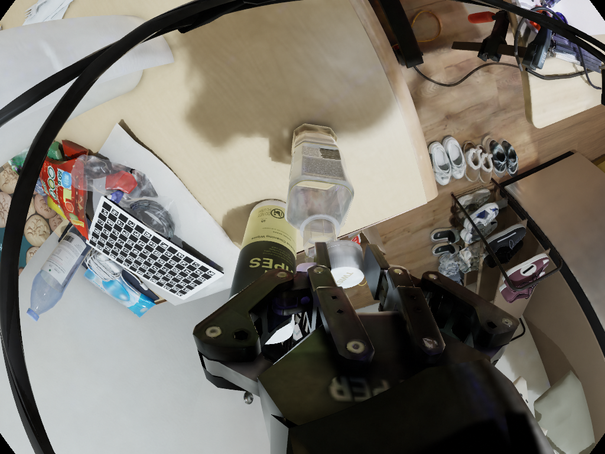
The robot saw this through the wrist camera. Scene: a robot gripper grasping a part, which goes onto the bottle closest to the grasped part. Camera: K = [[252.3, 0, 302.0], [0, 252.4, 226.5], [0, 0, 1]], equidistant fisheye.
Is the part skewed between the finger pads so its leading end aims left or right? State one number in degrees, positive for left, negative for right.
+1.2
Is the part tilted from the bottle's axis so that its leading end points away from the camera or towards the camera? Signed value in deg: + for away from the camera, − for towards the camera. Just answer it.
-7.3
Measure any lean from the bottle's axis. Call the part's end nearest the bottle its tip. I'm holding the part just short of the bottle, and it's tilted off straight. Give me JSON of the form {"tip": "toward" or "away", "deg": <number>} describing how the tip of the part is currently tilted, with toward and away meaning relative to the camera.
{"tip": "toward", "deg": 7.3}
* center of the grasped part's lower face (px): [340, 253]
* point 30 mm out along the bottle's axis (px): [322, 279]
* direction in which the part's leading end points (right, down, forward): [0.00, -0.73, 0.68]
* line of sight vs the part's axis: 53.7 deg
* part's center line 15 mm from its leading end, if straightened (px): [342, 269]
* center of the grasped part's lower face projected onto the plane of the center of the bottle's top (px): [339, 247]
